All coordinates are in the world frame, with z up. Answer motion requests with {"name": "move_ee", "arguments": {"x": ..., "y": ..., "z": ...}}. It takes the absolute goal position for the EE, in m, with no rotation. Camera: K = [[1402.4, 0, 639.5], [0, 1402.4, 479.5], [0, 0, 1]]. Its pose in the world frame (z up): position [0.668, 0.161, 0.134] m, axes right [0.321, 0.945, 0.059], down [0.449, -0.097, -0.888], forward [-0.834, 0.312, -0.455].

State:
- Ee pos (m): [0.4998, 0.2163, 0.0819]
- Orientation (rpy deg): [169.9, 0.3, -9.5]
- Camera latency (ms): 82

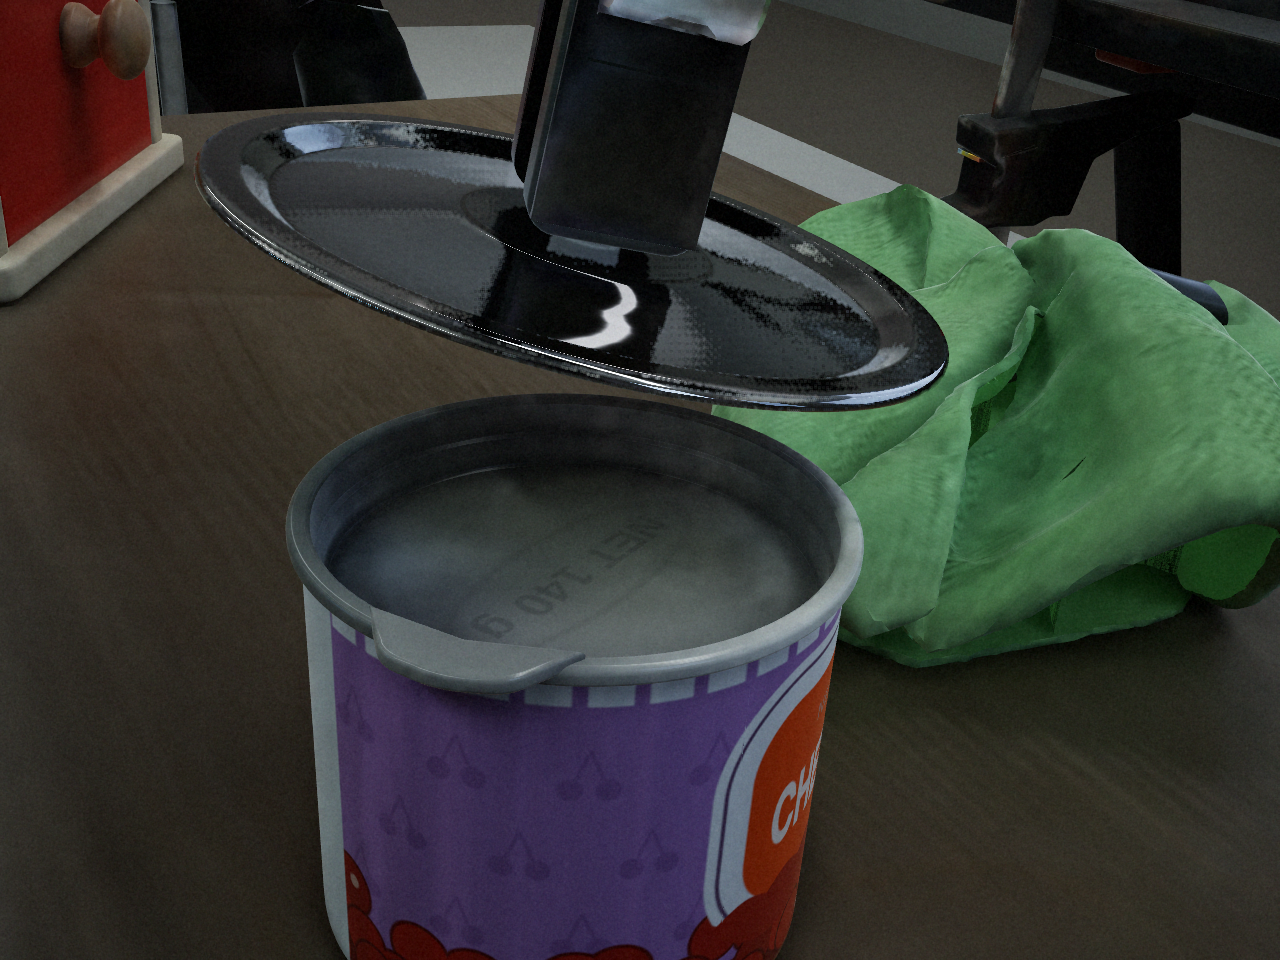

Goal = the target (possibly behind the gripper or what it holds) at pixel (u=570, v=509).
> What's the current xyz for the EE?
[0.4998, 0.2163, 0.0819]
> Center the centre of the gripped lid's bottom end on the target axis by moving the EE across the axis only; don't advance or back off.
{"name": "move_ee", "arguments": {"x": 0.5330, "y": 0.2056, "z": 0.0819}}
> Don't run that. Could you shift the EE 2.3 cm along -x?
{"name": "move_ee", "arguments": {"x": 0.4768, "y": 0.2163, "z": 0.0819}}
